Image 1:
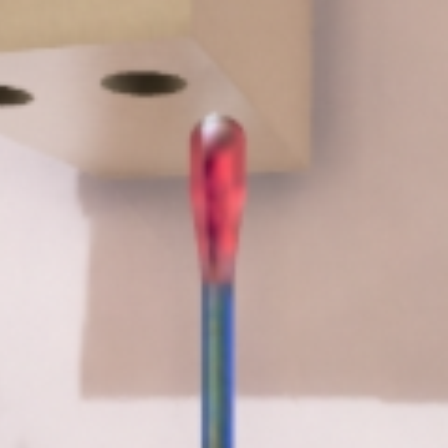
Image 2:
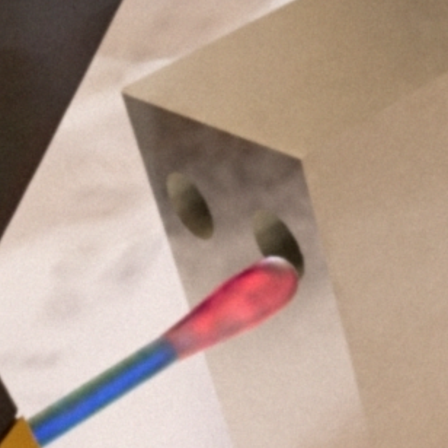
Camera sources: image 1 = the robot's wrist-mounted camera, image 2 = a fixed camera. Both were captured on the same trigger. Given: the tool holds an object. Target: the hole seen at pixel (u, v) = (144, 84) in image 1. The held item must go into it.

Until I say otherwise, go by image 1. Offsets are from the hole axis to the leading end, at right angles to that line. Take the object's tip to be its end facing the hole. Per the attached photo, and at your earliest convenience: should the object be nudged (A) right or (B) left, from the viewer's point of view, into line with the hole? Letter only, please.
B
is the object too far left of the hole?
no
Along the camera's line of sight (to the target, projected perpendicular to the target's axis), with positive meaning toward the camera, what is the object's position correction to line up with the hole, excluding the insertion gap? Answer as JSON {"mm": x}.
{"mm": -4.5}
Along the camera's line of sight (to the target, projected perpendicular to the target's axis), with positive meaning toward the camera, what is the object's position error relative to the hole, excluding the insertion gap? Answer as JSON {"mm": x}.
{"mm": 4.5}
